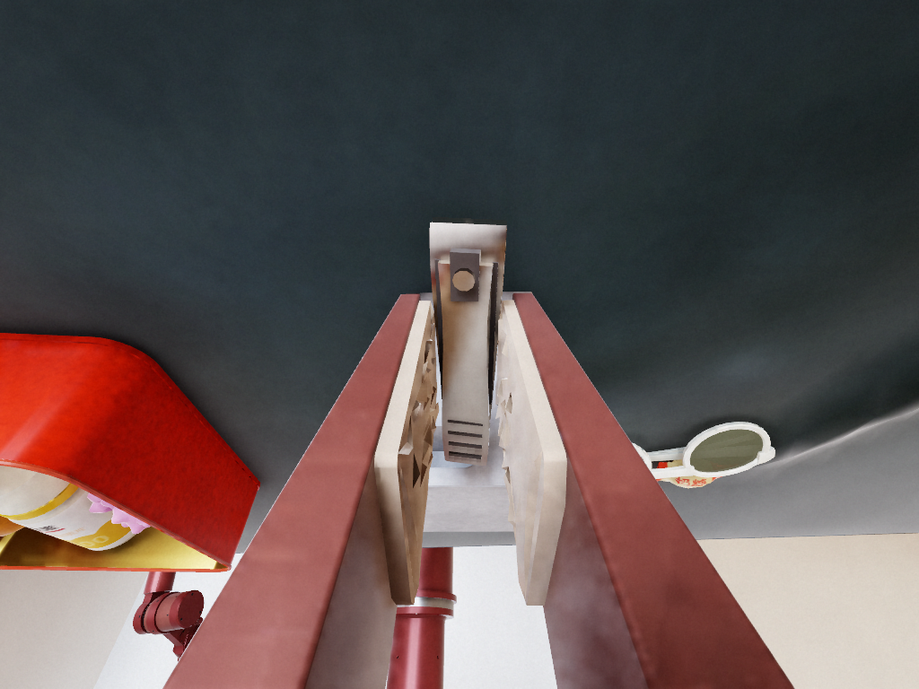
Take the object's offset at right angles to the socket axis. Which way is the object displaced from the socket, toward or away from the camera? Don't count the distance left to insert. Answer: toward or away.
toward
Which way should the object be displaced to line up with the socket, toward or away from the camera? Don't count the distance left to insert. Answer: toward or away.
away
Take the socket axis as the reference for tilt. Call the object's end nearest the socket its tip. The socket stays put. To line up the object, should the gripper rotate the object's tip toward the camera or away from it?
Rotate the tip 12° away from the camera.
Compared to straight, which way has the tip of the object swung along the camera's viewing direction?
Toward the camera
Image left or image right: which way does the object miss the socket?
Image right
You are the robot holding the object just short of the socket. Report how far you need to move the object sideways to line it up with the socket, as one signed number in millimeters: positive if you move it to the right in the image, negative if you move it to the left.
-5 mm
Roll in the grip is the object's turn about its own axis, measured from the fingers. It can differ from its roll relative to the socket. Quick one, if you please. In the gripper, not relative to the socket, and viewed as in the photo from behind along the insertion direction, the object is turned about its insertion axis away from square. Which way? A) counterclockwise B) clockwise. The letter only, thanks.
B
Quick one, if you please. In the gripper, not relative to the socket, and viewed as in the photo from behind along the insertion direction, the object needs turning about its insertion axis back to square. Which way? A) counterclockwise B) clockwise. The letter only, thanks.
A
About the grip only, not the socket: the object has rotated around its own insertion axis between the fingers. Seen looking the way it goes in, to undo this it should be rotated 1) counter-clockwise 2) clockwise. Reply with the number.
1
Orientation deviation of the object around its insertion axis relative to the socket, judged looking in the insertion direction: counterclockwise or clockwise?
clockwise
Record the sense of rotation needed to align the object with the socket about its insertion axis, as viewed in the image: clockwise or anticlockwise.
anticlockwise
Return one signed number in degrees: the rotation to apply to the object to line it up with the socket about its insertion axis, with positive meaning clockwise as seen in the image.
-8
